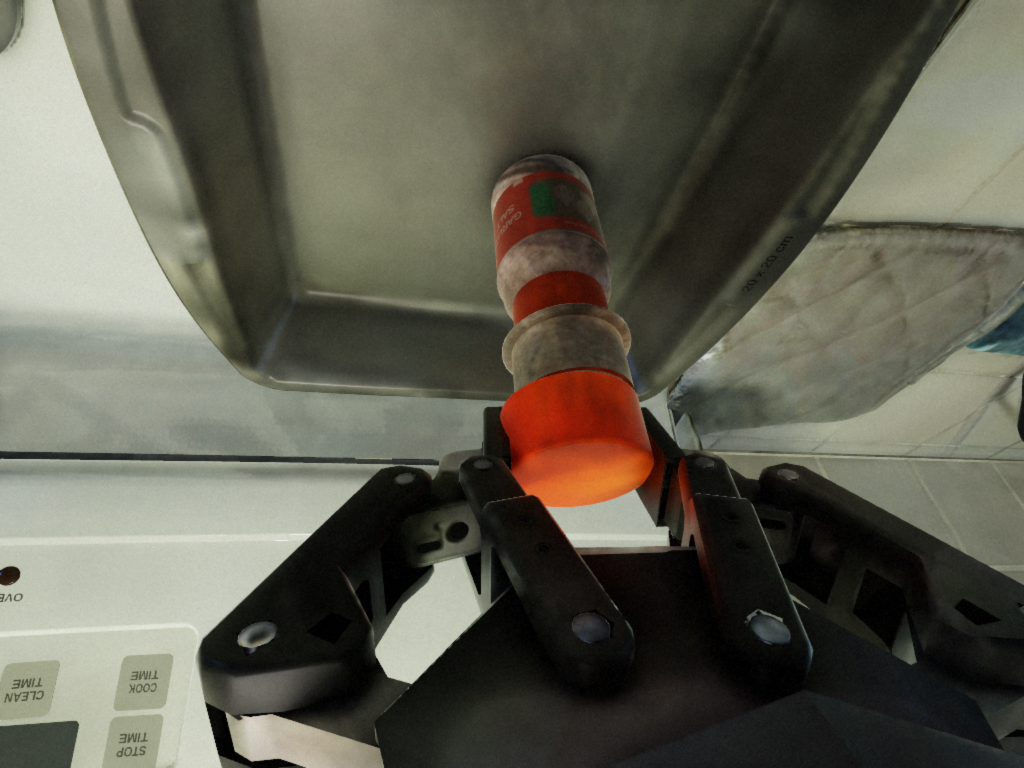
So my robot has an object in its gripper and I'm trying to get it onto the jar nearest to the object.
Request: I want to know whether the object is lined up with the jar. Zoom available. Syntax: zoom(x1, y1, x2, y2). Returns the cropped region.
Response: zoom(460, 300, 710, 550)
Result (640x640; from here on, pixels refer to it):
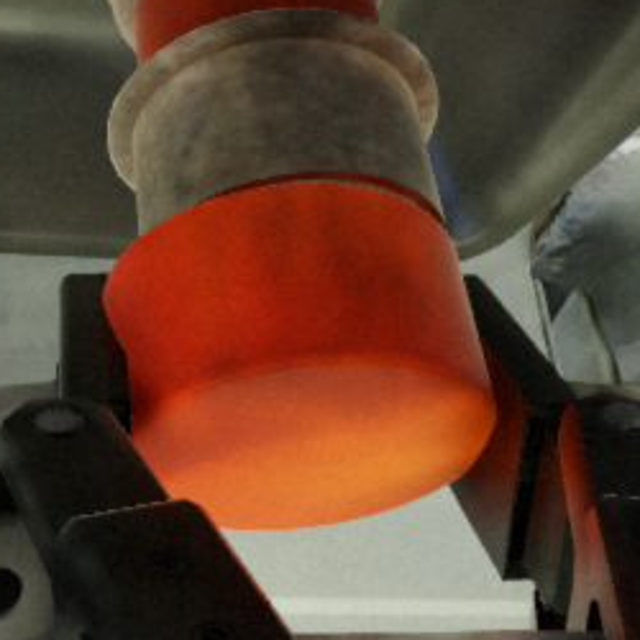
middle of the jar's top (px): (295, 265)
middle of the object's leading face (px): (278, 289)
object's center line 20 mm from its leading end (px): (302, 436)
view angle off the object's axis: 58°
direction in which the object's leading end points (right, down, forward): [-0.07, -0.80, 0.59]
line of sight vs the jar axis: 57°
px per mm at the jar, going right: 8.0
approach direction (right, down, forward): [-0.08, -0.81, 0.59]
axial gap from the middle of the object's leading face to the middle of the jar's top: 4.6 mm
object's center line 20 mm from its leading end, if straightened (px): (303, 436)
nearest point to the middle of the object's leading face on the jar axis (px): (301, 296)
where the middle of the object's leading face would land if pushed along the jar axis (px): (273, 258)

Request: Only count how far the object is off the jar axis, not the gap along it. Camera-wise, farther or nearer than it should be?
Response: Nearer
